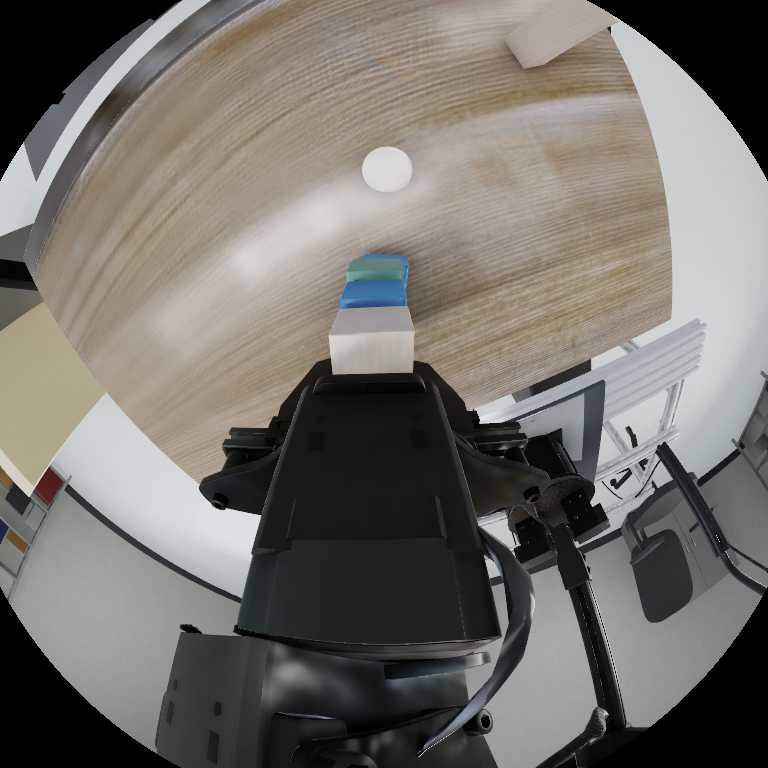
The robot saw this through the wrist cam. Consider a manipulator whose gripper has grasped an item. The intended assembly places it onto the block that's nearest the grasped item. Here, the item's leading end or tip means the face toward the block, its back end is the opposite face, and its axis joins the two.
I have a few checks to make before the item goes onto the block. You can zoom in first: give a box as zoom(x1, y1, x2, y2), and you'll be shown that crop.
zoom(280, 280, 470, 470)
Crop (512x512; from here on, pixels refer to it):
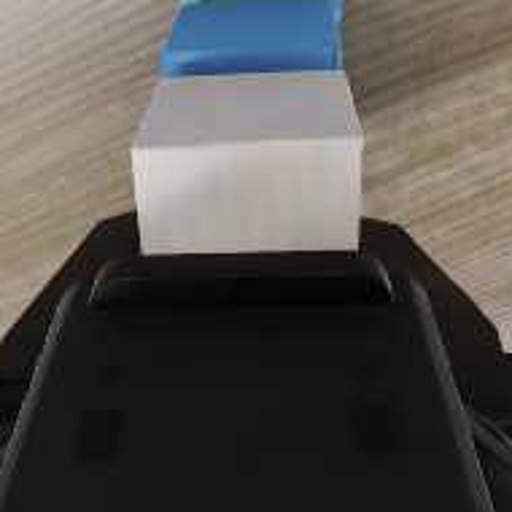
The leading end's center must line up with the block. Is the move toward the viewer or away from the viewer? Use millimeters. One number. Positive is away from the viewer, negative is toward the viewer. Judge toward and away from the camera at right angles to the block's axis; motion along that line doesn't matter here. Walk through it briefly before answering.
Leading end at [256, 237], block at [256, 213]
Gap along the axis ≈ 4.6 mm
Pushed straight on, it lands at [256, 223]
Its miss has a component of 9.9 px away from the viewer
Scale that way ≈ 4.81 px/mm
Offset = 9.9 / 4.81 = 2.1 mm
Answer: -2.1
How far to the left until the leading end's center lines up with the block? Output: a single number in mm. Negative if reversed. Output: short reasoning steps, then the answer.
Leading end at [256, 237], block at [256, 213]
Gap along the axis ≈ 4.6 mm
Pushed straight on, it lands at [256, 223]
Its miss has a component of 0.7 px to the right
Scale that way ≈ 5.62 px/mm
Offset = 0.7 / 5.62 = 0.1 mm
Answer: 0.1
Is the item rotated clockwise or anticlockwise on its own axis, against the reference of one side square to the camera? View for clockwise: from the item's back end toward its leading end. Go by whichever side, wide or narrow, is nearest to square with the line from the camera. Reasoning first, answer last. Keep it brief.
Across its leading end, its midline runs from [172, 238] to [340, 235]
Square to the camera, that would run from [172, 234] to [340, 239]
So it's rolled about 3° anticlockwise
Answer: Anticlockwise
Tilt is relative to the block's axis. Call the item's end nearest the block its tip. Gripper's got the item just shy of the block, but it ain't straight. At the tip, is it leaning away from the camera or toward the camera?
Away
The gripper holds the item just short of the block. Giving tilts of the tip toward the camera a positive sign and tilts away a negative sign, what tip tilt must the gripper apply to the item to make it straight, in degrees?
+3°
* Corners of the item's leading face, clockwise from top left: [159, 73], [344, 69], [336, 371], [185, 373]
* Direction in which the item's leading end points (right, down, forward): [-0.01, -0.53, 0.85]
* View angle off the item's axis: 29 degrees
